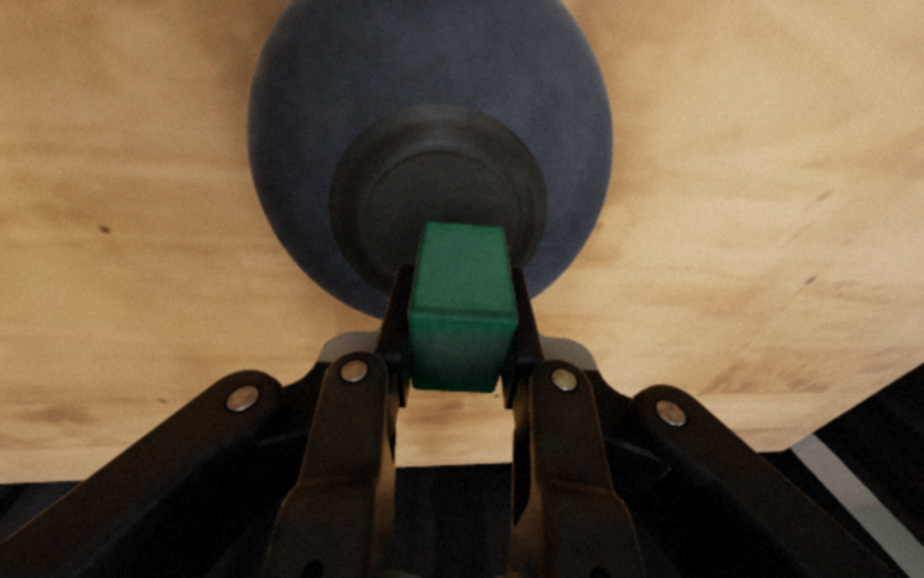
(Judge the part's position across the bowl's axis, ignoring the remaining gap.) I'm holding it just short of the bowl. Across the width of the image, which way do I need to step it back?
To the left.
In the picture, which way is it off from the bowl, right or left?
right
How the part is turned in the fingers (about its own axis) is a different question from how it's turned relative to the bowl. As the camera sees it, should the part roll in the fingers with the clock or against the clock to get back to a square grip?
against the clock
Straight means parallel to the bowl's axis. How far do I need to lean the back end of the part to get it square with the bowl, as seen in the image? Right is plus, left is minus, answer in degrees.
5.4°
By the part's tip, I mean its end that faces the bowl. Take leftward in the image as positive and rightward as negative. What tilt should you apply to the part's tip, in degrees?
5.4°
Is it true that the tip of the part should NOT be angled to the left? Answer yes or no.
no
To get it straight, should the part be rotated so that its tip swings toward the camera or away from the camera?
Away from the camera
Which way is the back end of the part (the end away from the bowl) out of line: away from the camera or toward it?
Away from the camera
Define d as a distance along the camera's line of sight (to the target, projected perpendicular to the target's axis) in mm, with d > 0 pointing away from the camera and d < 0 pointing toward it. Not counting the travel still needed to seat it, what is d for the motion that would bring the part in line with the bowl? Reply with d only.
-8.0
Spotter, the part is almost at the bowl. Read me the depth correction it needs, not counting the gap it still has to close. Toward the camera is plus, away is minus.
+8.0 mm
